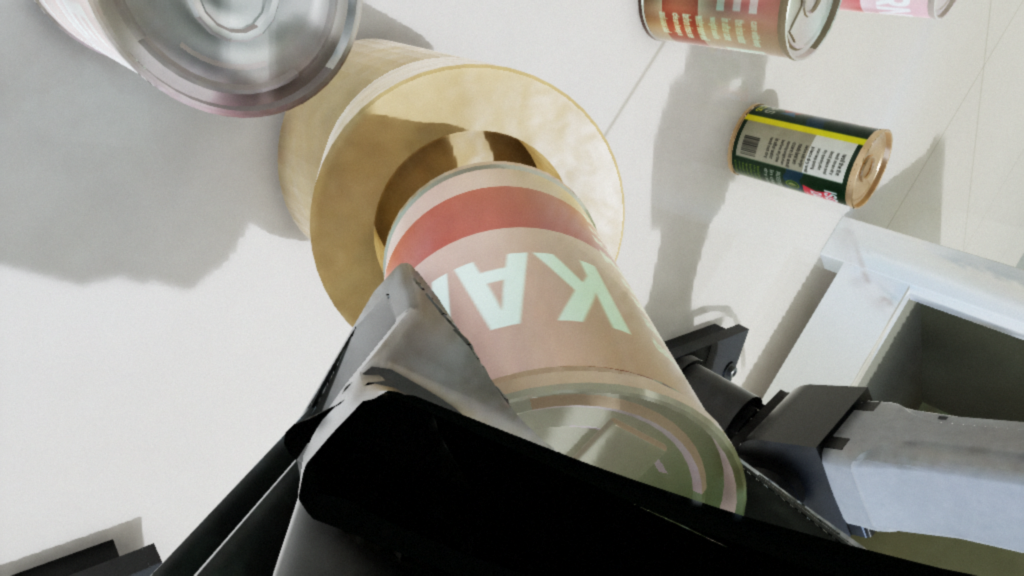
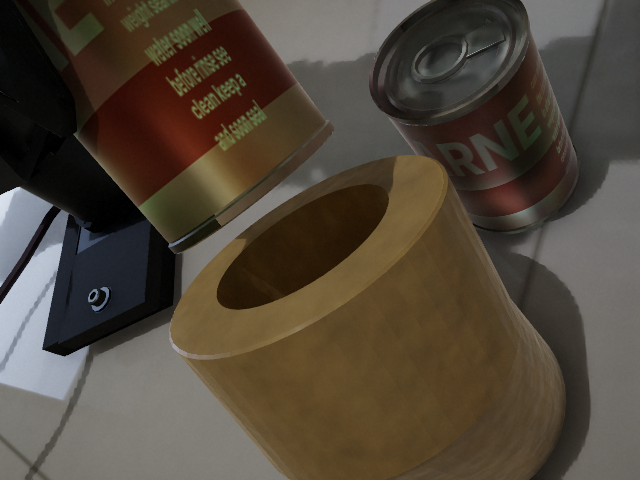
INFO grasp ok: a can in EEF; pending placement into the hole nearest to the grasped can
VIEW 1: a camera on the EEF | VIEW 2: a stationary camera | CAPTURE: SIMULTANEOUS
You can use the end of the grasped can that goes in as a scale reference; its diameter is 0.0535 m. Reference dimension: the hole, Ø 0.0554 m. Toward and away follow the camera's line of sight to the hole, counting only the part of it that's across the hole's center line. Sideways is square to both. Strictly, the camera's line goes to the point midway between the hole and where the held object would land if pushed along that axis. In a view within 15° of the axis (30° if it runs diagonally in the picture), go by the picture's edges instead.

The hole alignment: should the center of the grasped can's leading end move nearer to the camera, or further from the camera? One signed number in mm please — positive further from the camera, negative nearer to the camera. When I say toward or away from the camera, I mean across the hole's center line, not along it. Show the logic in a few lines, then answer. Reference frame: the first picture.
The first picture: leading end at [493, 265], hole at [476, 233]
The second picture: leading end at [254, 189], hole at [299, 241]
Let g be the gap along the axis, d the offset away from the first picture's camera, and s the offset to the right in the first picture
s ≈ -0.5 mm
In the first picture it looks 8.9 mm out along the axis: 0.34 g + 0.94 d = 8.9
In the second picture it looks 18.2 mm out along the axis: 0.94 g - 0.07 d - 0.34 s = 18.2
Solving: g = 19.4 mm, d = 2.5 mm
Answer: -2.5
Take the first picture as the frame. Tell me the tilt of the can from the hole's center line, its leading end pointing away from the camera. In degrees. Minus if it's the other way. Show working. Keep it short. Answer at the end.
Leading end at [493, 265]
50 mm back along its center line: [522, 393]
If it were straight, that would be at [550, 362]
The difference has a component of 14.1 px further from the camera
At about 4.7 px/mm, that's 14.1 / 4.7 = 3.0 mm
Its back end leans asin(3.0 / 50) = 3° that way, so its leading end points nearer to the camera
Answer: -3
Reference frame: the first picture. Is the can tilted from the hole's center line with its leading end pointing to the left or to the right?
Right
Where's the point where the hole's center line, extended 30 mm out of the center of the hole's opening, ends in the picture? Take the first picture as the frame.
[499, 271]
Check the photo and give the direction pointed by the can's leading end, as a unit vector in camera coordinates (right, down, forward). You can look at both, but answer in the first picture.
[-0.13, -0.49, 0.86]
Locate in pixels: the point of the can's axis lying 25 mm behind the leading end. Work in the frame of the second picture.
[193, 112]
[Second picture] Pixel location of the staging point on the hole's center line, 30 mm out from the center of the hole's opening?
[240, 151]
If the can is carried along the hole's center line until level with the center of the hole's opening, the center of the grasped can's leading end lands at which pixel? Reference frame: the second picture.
[292, 246]
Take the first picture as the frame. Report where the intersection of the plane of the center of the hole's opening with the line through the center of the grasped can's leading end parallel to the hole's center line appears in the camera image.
[479, 241]
